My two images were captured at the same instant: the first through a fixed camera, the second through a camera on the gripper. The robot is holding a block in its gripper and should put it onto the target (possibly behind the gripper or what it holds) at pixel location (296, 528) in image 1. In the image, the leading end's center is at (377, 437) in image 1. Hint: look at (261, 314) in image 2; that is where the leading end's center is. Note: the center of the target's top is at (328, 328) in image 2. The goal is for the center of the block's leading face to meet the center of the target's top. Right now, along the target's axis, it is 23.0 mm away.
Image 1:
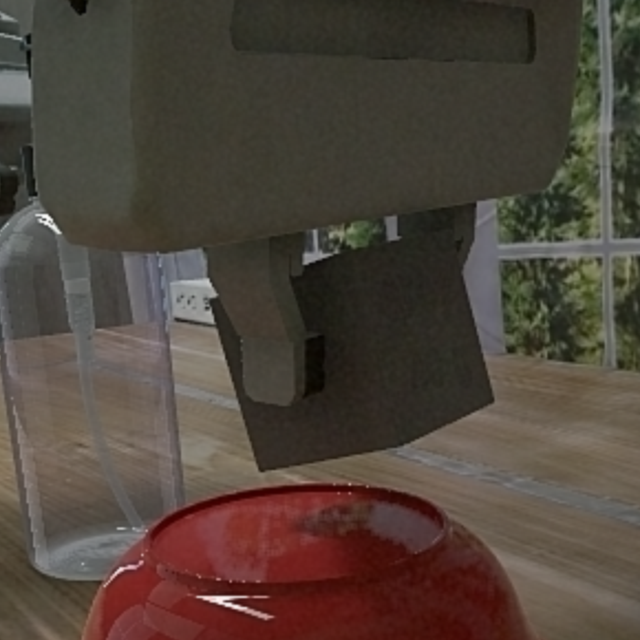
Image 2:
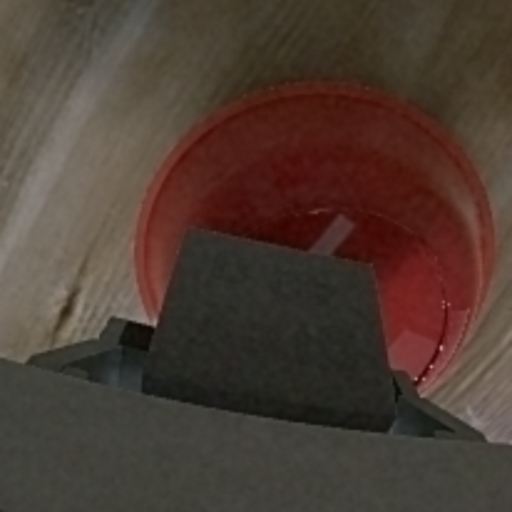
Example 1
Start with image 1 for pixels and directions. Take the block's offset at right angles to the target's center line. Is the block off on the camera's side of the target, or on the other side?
the other side
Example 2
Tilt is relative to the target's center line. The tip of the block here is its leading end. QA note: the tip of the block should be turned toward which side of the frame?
Left
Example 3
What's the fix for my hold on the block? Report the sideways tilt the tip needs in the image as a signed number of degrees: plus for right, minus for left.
-13°
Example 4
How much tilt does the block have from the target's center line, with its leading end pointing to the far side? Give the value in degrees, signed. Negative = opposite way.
-8
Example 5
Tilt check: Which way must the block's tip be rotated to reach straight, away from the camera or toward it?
The tip must be rotated 8° away from the camera.
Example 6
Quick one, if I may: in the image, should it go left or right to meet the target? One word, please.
left
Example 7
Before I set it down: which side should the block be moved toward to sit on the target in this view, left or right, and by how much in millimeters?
Left, 25.9 millimeters
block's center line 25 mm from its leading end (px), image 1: (355, 357)
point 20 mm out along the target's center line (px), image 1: (291, 463)
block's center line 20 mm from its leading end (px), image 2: (257, 363)
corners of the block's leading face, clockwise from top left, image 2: (185, 224), (374, 263), (322, 383), (166, 354)
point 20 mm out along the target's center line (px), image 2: (333, 359)
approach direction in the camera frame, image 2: [-0.01, -0.29, 0.96]
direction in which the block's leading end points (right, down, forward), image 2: [0.02, -0.52, 0.85]
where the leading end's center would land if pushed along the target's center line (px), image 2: (263, 282)
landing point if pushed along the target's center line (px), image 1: (380, 510)
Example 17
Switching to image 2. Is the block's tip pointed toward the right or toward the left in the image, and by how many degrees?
Toward the right, 3°
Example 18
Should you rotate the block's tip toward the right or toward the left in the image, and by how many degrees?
Toward the left, 3°
